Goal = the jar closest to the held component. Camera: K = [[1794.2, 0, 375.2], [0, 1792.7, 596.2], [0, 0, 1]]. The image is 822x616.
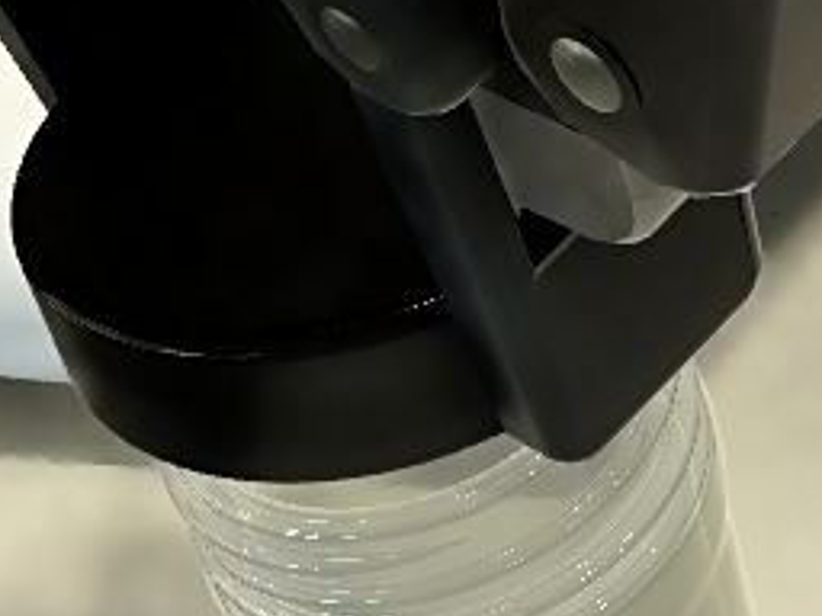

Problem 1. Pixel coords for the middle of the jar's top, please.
(394, 335)
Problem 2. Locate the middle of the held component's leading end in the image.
(359, 258)
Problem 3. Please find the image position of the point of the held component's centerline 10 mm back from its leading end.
(331, 156)
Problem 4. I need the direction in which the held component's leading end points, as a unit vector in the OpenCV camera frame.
[0.21, 0.64, 0.74]
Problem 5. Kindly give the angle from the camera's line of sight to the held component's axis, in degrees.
52.7°
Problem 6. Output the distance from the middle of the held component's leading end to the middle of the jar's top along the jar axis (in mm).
8.5 mm
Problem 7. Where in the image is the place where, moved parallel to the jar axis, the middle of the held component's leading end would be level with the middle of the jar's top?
(391, 335)
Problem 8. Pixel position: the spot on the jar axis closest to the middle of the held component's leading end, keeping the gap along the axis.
(363, 259)
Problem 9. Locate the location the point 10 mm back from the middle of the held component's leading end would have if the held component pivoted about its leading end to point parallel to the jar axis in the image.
(319, 159)
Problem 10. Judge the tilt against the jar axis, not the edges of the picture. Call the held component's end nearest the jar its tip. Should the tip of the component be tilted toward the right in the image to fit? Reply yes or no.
yes
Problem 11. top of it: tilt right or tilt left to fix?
left
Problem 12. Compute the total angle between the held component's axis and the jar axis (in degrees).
5.3°
